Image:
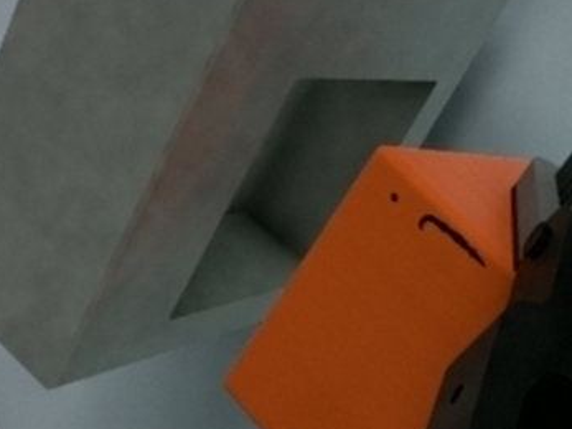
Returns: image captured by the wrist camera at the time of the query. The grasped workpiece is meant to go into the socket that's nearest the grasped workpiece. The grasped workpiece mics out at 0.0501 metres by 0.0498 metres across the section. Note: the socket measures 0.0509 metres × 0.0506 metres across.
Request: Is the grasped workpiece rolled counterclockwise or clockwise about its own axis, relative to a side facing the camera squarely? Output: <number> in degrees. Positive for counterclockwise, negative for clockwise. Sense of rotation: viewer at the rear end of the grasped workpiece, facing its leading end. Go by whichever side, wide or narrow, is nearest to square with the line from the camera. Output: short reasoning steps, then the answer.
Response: Across its leading end, its midline runs from (308, 365) to (460, 150)
Square to the camera, that would run from (279, 363) to (481, 163)
So it's rolled about 25° counterclockwise
=> 25
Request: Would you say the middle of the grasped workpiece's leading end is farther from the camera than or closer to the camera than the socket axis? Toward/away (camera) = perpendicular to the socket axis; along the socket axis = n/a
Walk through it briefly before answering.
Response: Leading end at (380, 263), socket at (310, 194)
Gap along the axis ≈ 21.9 mm
Pushed straight in, it lands at (292, 188)
Its miss has a component of 17.5 px closer to the camera
Scale that way ≈ 2.21 px/mm
Offset = 17.5 / 2.21 = 7.9 mm
=> Closer
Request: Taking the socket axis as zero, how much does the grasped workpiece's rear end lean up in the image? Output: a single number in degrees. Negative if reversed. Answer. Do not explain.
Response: -5
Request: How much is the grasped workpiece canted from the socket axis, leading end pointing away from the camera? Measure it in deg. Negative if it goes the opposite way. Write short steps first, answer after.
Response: Leading end at (380, 263)
20 mm back along its center line: (457, 341)
If it were straight, that would be at (465, 336)
The difference has a component of 2.1 px closer to the camera
At about 1.21 px/mm, that's 2.1 / 1.21 = 1.7 mm
Its rear end leans asin(1.7 / 20) = 5° that way, so its leading end points farther from the camera
=> 5
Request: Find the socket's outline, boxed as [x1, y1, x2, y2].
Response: [166, 77, 438, 321]
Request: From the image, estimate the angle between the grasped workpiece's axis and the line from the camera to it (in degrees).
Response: 67°
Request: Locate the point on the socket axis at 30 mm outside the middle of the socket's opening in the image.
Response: (428, 294)
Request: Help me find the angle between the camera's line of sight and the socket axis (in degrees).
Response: 67°
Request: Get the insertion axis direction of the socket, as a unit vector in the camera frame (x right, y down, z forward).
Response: [-0.73, -0.63, 0.25]
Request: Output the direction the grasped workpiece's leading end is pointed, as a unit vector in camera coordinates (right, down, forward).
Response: [-0.66, -0.67, 0.33]
